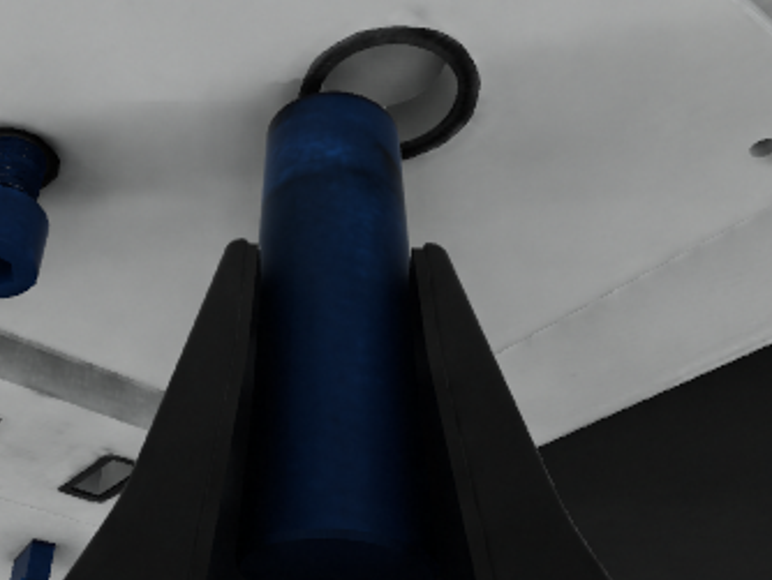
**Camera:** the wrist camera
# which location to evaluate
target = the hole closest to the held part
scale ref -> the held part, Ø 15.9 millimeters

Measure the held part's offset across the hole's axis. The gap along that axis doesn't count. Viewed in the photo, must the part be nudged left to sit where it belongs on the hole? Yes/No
No
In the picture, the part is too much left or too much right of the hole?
Too much left
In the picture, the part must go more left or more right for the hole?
More right
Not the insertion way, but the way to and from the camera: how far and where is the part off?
1 mm too far from the camera
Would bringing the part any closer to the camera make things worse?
No
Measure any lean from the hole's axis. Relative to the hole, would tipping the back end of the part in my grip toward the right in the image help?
Yes
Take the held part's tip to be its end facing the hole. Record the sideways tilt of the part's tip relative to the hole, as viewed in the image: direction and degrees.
Right, 3°
